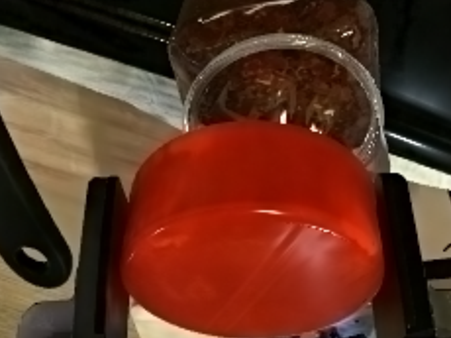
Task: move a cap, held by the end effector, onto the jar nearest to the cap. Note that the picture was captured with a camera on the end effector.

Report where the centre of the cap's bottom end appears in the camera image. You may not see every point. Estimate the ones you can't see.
(251, 207)
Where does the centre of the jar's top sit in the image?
(285, 180)
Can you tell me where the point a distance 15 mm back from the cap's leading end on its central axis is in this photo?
(251, 263)
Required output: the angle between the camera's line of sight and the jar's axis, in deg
42
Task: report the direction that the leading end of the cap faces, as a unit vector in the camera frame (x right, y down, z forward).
[-0.02, -0.74, 0.67]
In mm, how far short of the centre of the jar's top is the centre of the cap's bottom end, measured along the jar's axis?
7.1 mm
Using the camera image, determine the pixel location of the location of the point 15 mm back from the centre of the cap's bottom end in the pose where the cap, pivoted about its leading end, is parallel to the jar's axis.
(250, 257)
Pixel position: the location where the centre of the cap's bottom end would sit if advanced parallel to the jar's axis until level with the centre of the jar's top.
(252, 186)
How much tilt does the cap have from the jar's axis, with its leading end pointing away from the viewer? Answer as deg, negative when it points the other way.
-8
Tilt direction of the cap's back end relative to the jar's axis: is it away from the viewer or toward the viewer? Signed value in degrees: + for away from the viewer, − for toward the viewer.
8
